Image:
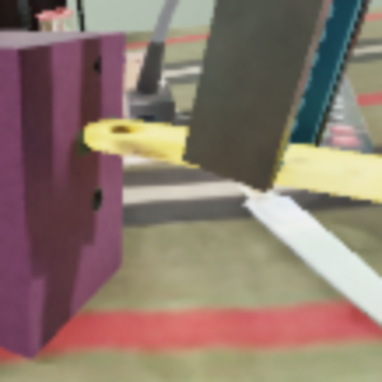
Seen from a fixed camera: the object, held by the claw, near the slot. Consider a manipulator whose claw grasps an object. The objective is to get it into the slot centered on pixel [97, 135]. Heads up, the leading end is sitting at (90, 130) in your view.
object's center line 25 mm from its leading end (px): (181, 145)
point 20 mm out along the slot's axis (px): (169, 143)
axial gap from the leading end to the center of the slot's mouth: 0.0014 m
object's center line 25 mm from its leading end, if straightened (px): (187, 142)
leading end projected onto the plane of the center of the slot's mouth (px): (85, 130)
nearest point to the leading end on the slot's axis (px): (102, 135)
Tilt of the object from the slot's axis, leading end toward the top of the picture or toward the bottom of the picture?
up
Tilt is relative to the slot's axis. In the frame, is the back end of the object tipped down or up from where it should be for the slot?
down
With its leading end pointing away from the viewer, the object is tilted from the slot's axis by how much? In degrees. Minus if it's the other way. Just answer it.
7
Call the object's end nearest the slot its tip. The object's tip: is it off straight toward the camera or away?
Away, by 7°.
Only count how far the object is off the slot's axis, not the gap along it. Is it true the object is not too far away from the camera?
Yes
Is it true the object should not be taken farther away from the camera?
No
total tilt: 8 degrees
